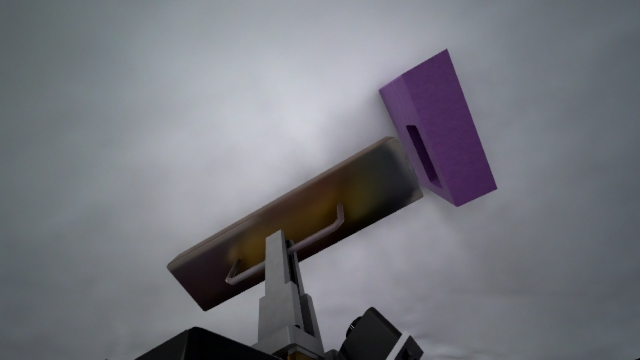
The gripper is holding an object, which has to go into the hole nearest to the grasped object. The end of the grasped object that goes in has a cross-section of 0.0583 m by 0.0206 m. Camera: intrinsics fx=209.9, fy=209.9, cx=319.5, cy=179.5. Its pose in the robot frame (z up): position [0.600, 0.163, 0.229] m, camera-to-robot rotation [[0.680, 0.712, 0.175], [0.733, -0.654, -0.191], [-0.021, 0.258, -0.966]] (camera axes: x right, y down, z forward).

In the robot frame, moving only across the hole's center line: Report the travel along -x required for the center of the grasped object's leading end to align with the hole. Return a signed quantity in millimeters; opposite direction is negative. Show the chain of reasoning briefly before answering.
Move toward the bottom of the picture ≈ 0.2 mm, along [0.91, -0.23, 0.34]
Move to the far side ≈ 7.1 mm, along [0.33, -0.08, -0.94]
x: 0.2 × 0.91 + 7.1 × 0.33 = 2.5 mm
Answer: -2.5
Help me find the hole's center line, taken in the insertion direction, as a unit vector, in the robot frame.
[0.24, 0.97, 0.00]
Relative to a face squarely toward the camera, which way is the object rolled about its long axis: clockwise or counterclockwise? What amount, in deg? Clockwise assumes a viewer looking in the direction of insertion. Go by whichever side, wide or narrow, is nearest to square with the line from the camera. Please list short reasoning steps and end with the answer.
Across its leading end, its midline runs from (391, 135) to (419, 193)
Square to the camera, that would run from (388, 137) to (424, 194)
So it's rolled about 20° clockwise
Answer: Clockwise, 20°
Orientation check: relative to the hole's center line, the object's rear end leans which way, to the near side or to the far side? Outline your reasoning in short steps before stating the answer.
If it were straight, the object would be seen about 77° from end-on
It's seen about 75° from end-on
Its rear end leans 77 - 75 = 2° to the near side, so its leading end points to the far side
Answer: Near side
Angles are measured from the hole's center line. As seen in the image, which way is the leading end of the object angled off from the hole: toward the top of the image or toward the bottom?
top
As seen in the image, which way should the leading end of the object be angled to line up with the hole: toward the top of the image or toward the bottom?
bottom
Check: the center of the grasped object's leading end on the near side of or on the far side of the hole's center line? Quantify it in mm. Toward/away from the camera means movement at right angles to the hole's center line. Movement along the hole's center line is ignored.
Hard to tell from this view: probably between 16.0 mm to the near side and 5.0 mm to the near side. I'd look again from closer, or from another side.
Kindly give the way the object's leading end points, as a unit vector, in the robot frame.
[0.22, 0.97, -0.05]
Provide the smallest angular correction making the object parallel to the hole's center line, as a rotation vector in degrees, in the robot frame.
[3, -1, -1]
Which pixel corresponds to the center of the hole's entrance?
(423, 156)
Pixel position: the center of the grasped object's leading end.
(406, 165)
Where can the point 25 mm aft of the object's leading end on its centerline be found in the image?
(379, 179)
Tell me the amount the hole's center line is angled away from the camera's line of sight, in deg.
72°
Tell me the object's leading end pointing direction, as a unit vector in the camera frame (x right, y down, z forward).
[0.87, -0.49, -0.10]
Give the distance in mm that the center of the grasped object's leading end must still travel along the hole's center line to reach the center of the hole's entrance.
18.1 mm
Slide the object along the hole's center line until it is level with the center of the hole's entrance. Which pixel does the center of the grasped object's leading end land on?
(426, 155)
